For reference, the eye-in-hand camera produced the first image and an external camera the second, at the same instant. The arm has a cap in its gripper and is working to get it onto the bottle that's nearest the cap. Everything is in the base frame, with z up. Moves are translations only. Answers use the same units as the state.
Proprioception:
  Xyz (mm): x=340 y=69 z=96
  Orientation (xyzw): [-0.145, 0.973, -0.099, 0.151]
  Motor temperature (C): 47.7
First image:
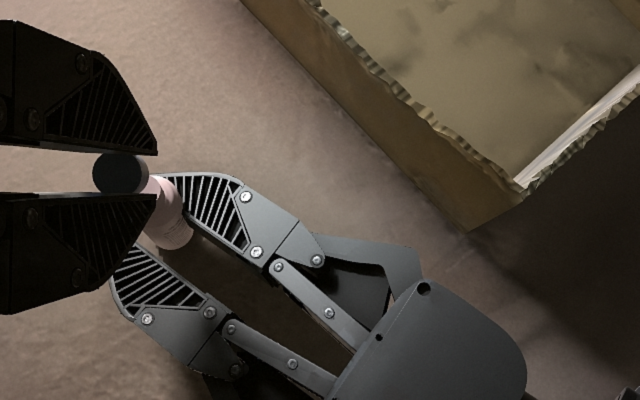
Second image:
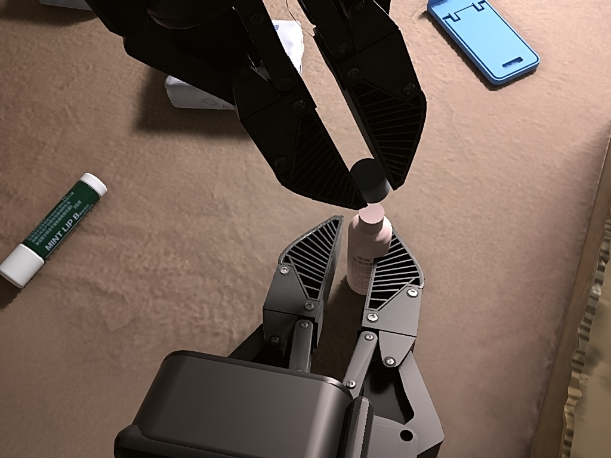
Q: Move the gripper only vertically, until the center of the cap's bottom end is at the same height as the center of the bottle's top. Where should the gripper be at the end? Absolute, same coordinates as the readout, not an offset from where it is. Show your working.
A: Now at x=340 y=69 z=96
Move by x=0 y=0 z=-14
x: 340 + 0 = 340
y: 69 + 0 = 69
z: 96 - 14 = 82
Answer: x=340 y=69 z=82
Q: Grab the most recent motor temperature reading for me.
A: 47.7 C
